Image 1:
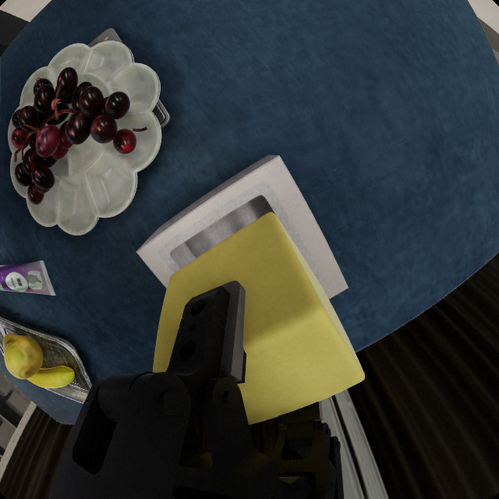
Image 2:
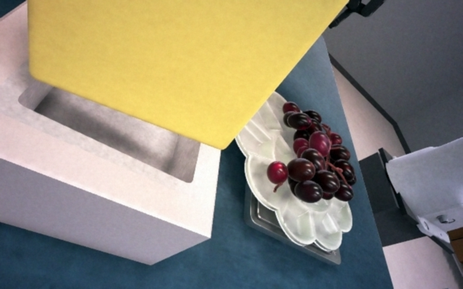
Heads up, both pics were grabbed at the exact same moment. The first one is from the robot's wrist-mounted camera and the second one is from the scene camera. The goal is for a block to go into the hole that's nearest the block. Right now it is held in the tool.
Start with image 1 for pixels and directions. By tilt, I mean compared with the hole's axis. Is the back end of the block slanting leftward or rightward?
It slants rightward.
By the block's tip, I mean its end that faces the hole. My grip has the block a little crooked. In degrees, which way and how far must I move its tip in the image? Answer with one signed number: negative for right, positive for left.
-3°
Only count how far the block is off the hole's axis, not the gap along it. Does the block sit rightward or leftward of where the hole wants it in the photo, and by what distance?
Rightward, 3.7 mm
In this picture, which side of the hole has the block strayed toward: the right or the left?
It has strayed toward the right.
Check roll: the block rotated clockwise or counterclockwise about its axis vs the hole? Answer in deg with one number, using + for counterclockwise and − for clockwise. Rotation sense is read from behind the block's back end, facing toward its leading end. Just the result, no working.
2
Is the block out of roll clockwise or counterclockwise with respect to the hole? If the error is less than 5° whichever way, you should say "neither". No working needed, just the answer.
neither
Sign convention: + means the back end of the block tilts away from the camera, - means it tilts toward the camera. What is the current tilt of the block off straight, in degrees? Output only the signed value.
+9
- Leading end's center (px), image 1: (250, 284)
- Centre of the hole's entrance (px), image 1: (243, 268)
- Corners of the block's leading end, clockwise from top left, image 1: (168, 275), (270, 208), (323, 289), (237, 335)
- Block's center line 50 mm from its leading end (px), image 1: (263, 353)
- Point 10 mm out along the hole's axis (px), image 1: (244, 275)
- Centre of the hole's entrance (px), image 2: (142, 94)
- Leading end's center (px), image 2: (158, 67)
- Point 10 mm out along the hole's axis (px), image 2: (151, 82)
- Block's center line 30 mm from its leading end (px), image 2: (184, 7)
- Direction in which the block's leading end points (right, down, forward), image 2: [-0.50, 0.57, 0.65]
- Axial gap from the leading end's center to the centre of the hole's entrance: 0.0217 m
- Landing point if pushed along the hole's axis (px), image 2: (137, 96)
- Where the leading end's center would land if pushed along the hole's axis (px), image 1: (249, 268)
